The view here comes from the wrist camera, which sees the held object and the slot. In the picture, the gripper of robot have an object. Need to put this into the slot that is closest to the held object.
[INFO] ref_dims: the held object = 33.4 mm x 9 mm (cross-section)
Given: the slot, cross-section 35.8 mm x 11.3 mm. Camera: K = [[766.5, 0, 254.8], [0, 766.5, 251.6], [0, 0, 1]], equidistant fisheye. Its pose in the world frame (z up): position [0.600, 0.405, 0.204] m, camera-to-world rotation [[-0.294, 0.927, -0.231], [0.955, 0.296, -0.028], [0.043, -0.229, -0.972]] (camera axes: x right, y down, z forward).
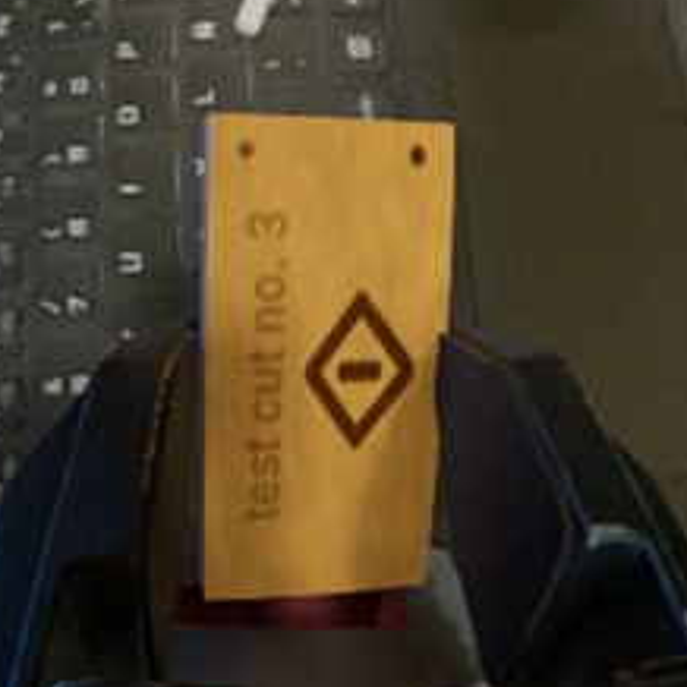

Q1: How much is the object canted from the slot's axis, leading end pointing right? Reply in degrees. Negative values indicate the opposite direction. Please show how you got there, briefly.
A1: Leading end at [311, 580]
50 mm back along its center line: [326, 253]
If it were straight, that would be at [335, 254]
The difference has a component of 8.7 px left
At about 7.37 px/mm, that's 8.7 / 7.37 = 1.2 mm
Its tail end leans asin(1.2 / 50) = 1° that way, so its leading end points right
=> 1
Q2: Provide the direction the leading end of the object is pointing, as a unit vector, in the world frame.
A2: [0.91, 0.27, -0.32]
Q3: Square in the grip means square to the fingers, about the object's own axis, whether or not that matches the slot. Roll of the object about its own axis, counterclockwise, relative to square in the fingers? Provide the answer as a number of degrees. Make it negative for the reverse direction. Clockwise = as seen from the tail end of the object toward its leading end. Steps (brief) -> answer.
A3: Across its leading end, its midline runs from [202, 586] to [414, 570]
Square in the fingers, that would run from [201, 577] to [419, 578]
So it's rolled about 9° counterclockwise
=> 9
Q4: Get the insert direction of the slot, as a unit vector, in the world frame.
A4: [0.90, 0.25, -0.35]
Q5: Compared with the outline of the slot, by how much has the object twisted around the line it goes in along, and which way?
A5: Anticlockwise, 7°.
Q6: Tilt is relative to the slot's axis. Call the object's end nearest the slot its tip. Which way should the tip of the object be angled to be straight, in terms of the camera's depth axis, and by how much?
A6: Away from the camera, 2°
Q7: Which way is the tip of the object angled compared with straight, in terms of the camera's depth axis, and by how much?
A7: Toward the camera, 2°
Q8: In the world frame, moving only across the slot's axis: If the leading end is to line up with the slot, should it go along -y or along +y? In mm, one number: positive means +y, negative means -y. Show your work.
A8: Move right ≈ -5.1 mm, along [-0.22, 0.97, 0.11]
Move farther from the camera ≈ 0.6 mm, along [-0.37, 0.02, -0.93]
y: -5.1 × 0.97 + 0.6 × 0.02 = -4.9 mm
=> -4.9
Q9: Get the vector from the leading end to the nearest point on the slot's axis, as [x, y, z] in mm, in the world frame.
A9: [0.9, -4.9, -1.1]
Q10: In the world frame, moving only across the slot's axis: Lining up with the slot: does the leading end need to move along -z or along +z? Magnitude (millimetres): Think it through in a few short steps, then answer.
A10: Move right ≈ -5.1 mm, along [-0.22, 0.97, 0.11]
Move farther from the camera ≈ 0.6 mm, along [-0.37, 0.02, -0.93]
z: -5.1 × 0.11 + 0.6 × -0.93 = -1.1 mm
=> -z, 1.1 mm
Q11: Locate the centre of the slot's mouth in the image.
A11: [276, 607]
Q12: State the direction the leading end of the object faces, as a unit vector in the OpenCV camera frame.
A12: [-0.02, 1.00, 0.10]
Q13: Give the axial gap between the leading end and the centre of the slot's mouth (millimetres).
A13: 5.9 mm
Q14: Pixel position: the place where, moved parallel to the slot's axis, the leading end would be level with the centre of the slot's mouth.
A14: [308, 611]
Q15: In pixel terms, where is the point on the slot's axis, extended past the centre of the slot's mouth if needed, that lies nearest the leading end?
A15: [278, 576]
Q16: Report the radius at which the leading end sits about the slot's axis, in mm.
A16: 5.1 mm
